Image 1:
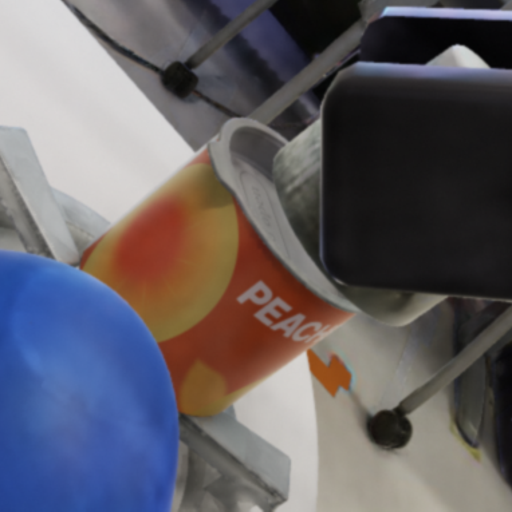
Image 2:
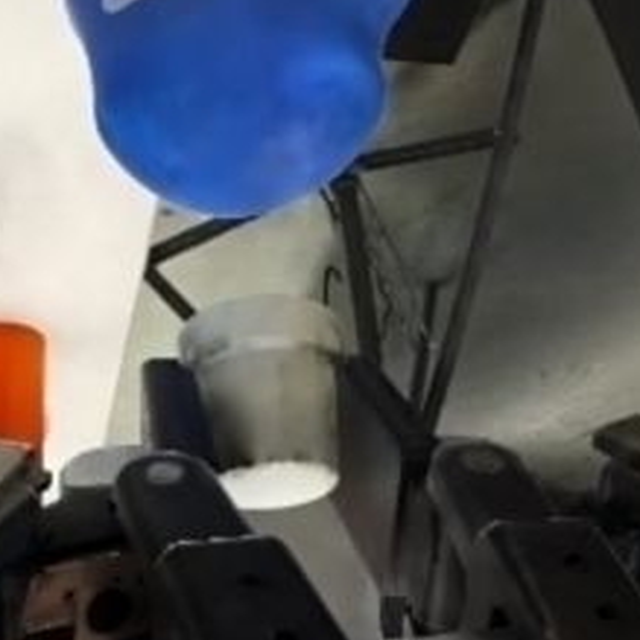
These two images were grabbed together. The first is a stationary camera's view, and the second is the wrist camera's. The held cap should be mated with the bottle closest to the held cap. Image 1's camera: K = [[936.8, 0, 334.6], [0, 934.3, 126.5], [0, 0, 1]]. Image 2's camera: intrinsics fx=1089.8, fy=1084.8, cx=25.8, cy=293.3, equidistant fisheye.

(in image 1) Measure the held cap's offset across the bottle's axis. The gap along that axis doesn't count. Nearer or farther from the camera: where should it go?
nearer
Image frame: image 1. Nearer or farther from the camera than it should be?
farther
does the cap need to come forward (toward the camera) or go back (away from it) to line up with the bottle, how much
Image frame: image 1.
forward, 5.0 mm
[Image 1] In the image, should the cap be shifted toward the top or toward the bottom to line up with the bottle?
Toward the top
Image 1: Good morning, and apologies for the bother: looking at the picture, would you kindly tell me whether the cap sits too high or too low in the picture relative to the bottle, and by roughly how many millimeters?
Too low, by 3.4 mm
